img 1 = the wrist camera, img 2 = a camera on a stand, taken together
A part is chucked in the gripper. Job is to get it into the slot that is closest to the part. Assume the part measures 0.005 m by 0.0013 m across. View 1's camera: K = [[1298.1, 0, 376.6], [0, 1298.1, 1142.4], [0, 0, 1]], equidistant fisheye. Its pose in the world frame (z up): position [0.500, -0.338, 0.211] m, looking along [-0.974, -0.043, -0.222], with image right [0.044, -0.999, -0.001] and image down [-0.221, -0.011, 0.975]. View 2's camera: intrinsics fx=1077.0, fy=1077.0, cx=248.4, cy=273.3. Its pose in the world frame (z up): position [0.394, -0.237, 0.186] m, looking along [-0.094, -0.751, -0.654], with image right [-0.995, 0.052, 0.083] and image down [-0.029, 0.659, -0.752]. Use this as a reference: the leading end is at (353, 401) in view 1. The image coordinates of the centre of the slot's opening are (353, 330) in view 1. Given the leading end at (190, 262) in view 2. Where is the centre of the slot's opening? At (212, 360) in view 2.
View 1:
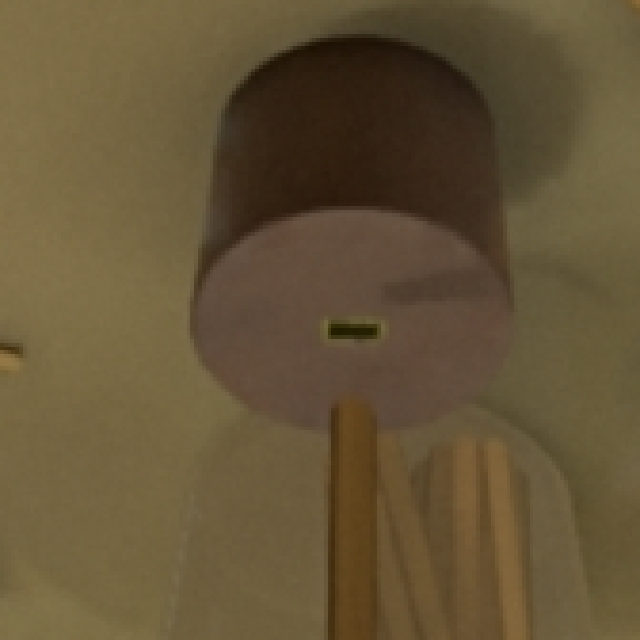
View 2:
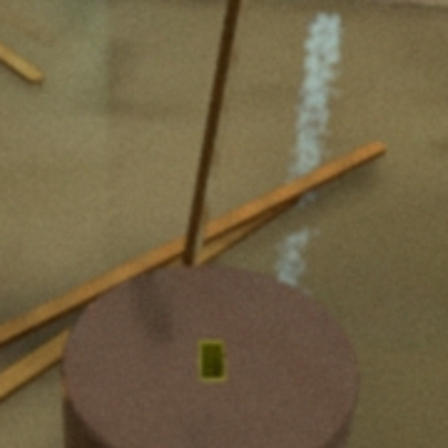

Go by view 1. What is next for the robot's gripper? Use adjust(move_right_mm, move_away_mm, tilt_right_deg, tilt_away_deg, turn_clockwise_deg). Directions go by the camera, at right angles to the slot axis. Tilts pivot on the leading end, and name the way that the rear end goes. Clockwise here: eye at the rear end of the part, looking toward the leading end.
adjust(-0.2, 3.7, 0, -5, -18)
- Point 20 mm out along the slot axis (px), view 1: (351, 438)
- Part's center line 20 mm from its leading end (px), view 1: (352, 537)
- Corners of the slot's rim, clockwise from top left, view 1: (325, 321), (380, 322), (379, 340), (325, 338)
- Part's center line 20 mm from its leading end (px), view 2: (215, 129)
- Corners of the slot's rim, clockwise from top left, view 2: (200, 342), (222, 342), (224, 378), (201, 378)
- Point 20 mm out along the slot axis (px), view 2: (221, 247)
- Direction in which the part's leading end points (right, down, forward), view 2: [-0.17, 0.75, 0.64]
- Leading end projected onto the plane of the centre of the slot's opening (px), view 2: (184, 358)
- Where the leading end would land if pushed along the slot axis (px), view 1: (355, 309)
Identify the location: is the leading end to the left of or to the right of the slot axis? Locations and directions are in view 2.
Left
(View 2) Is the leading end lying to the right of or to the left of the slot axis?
Left
